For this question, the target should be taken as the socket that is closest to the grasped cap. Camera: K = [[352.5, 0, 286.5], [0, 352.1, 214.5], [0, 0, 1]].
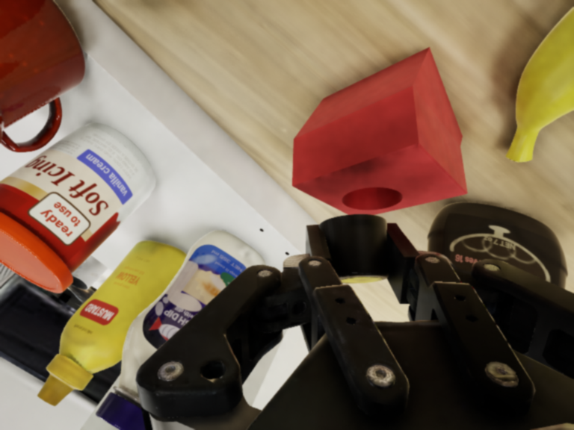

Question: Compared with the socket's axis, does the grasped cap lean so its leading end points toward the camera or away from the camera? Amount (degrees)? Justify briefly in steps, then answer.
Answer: Leading end at (352, 224)
20 mm back along its center line: (355, 266)
If it were straight, that would be at (353, 265)
The difference has a component of 0.4 px away from the camera
At about 0.46 px/mm, that's 0.4 / 0.46 = 0.9 mm
Its back end leans asin(0.9 / 20) = 3° that way, so its leading end points toward the camera
Answer: 3° toward

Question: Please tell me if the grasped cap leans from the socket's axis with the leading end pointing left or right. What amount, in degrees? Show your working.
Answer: Leading end at (352, 224)
20 mm back along its center line: (355, 266)
If it were straight, that would be at (353, 265)
The difference has a component of 2.3 px right
At about 2.22 px/mm, that's 2.3 / 2.22 = 1.0 mm
Its back end leans asin(1.0 / 20) = 3° that way, so its leading end points left
Answer: 3° left

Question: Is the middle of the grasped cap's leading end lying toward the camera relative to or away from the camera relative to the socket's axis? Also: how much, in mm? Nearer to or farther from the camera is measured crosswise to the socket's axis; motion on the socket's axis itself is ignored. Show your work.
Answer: Leading end at (352, 224), socket at (371, 199)
Gap along the axis ≈ 27.1 mm
Pushed straight in, it lands at (350, 173)
Its miss has a component of 27.2 px toward the camera
Scale that way ≈ 0.75 px/mm
Offset = 27.2 / 0.75 = 36.3 mm
Answer: 36.3 mm toward

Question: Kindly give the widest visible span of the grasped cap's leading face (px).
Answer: 68

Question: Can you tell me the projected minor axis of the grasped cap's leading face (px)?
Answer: 19

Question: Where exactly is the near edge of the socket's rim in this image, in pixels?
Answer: (372, 187)

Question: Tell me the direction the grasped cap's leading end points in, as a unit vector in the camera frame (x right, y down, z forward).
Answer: [-0.03, -0.95, 0.32]

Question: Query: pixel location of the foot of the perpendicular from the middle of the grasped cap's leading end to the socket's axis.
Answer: (374, 244)
